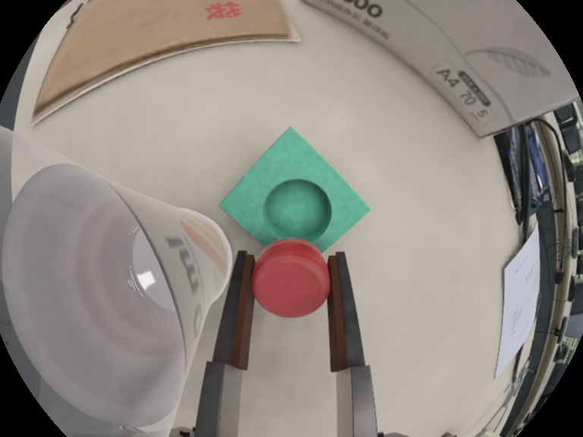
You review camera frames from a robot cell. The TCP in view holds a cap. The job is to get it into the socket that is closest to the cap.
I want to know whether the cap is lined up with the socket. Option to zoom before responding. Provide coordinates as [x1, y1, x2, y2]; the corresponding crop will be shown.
[210, 90, 450, 330]
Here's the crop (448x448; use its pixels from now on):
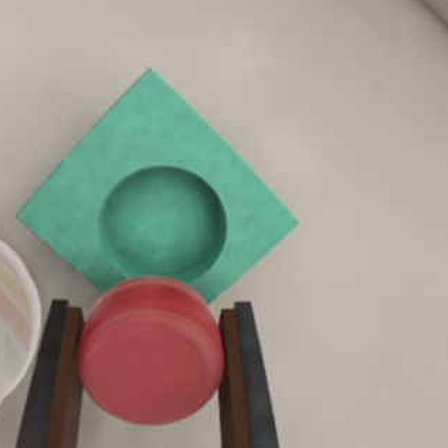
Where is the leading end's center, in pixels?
[151, 335]
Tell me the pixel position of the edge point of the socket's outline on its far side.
[161, 288]
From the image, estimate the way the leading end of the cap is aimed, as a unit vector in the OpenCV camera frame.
[0.02, -0.26, 0.97]
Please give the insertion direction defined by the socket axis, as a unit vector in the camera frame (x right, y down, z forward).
[0.02, -0.34, 0.94]
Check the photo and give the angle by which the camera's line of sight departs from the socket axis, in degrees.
18 degrees
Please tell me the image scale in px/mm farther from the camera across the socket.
3.7
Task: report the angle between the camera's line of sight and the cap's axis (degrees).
29 degrees
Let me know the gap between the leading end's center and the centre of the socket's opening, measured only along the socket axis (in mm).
14.2 mm
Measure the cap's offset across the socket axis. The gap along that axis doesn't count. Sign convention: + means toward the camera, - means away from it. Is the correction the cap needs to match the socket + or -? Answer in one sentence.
The correction is +.
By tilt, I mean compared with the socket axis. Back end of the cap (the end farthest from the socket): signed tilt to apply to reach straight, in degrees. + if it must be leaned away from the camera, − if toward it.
5°
